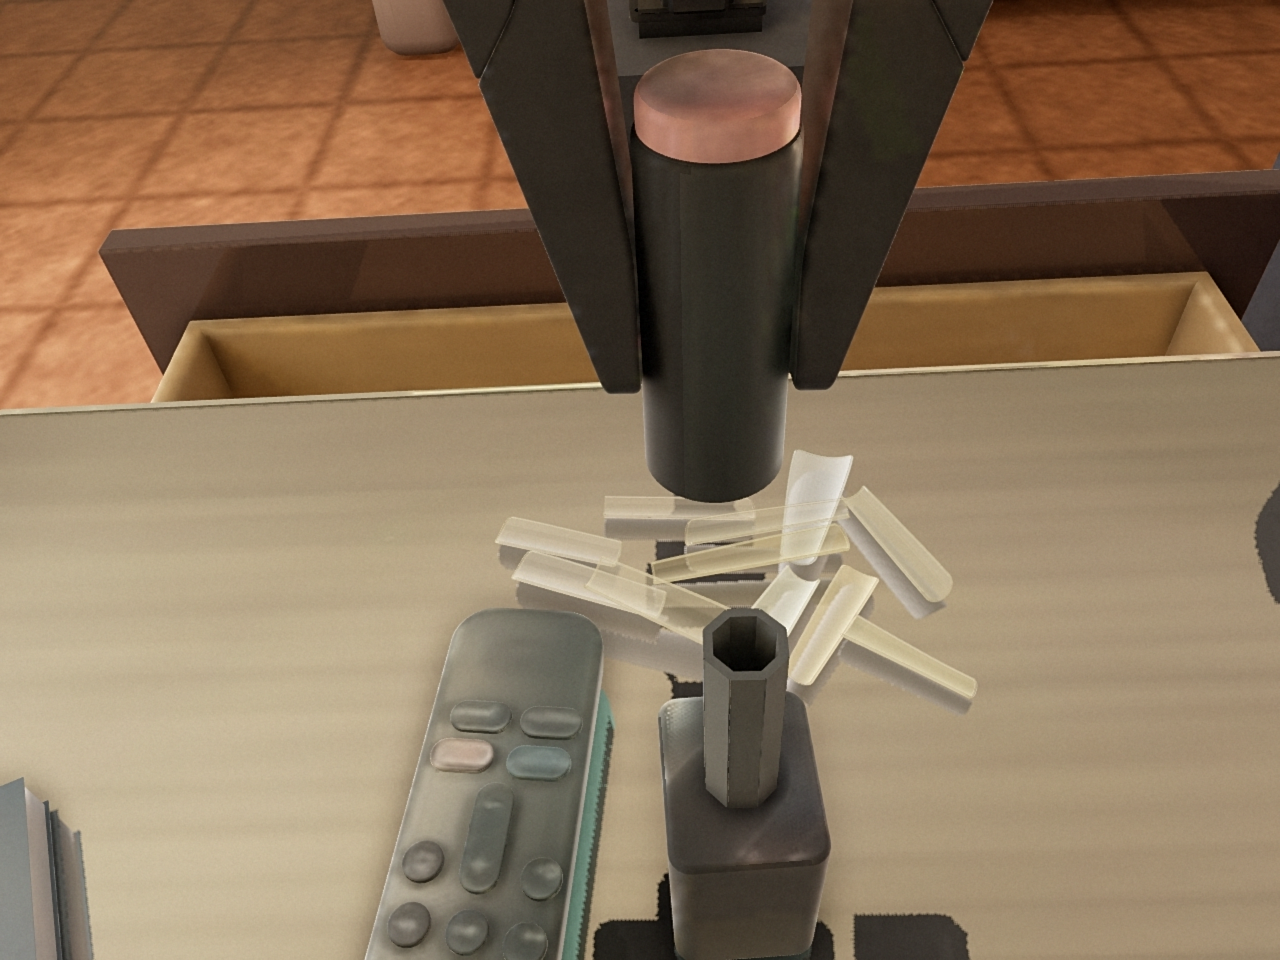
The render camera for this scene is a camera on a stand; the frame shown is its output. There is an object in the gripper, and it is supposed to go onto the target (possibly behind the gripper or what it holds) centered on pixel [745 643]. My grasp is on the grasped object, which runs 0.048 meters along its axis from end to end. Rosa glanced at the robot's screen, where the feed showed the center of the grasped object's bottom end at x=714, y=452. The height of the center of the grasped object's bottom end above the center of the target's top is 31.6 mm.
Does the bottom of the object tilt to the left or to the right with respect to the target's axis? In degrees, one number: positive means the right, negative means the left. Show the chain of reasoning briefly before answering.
Bottom at x=714, y=452
30 mm back along its center line: x=715, y=244
If it were straight, that would be at x=713, y=246
The difference has a component of 1.9 px to the right
At about 9.76 px/mm, that's 1.9 / 9.76 = 0.2 mm
Its rear end leans asin(0.2 / 30) = 0° that way
So: 0

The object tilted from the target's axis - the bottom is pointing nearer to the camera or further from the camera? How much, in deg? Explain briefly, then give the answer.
If it were straight, the object would be seen about 45° from end-on
It's seen about 46° from end-on
Its rear end leans 46 - 45 = 1° further from the camera, so its bottom points nearer to the camera
So: 1 deg nearer

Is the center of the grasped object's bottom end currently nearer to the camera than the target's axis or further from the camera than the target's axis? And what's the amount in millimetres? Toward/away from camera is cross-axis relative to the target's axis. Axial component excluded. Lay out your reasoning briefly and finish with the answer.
Bottom at x=714, y=452, target at x=745, y=643
Gap along the axis ≈ 31.6 mm
Pushed straight on, it lands at x=714, y=603
Its miss has a component of 38.6 px further from the camera
Scale that way ≈ 5.71 px/mm
Offset = 38.6 / 5.71 = 6.8 mm
So: 6.8 mm further

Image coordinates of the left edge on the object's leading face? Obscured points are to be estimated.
x=645, y=451

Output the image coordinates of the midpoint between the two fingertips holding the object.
x=728, y=379

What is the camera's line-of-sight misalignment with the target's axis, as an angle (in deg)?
34

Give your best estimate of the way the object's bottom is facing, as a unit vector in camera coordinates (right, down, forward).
[0.05, 0.69, 0.72]
